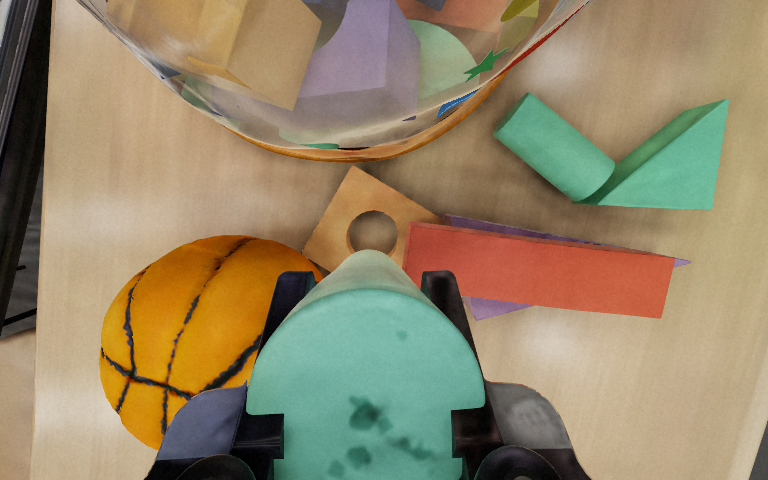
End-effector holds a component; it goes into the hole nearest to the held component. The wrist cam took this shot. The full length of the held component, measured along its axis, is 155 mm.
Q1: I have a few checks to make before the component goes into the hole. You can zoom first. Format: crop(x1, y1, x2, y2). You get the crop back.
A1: crop(210, 170, 490, 450)
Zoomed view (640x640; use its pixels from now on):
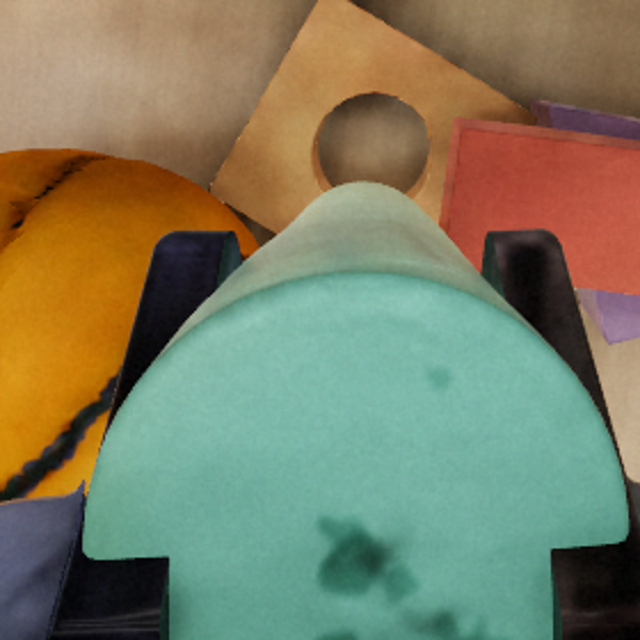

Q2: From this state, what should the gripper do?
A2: Tilt the component's back end 2° to the left and 7° toward the bottom of the picture, pivoting on its leading end. Shift the component 1 mm to the right and 19 mm toward the top of the picture. Then guide it straight in.
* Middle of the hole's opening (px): (372, 155)
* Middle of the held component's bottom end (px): (363, 255)
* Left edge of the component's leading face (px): (289, 255)
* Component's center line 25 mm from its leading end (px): (363, 268)
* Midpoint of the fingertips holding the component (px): (359, 284)
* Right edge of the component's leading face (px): (437, 254)
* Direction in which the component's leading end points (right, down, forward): [-0.04, -0.01, 1.00]
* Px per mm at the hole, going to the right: 3.2

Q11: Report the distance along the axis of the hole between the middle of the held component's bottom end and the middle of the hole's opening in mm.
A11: Unclear from nearly end-on: probably 30 to 57 mm. A side view would help.
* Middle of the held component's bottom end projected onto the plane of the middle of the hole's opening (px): (370, 215)
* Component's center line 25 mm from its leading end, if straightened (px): (359, 282)
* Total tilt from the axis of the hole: 7°
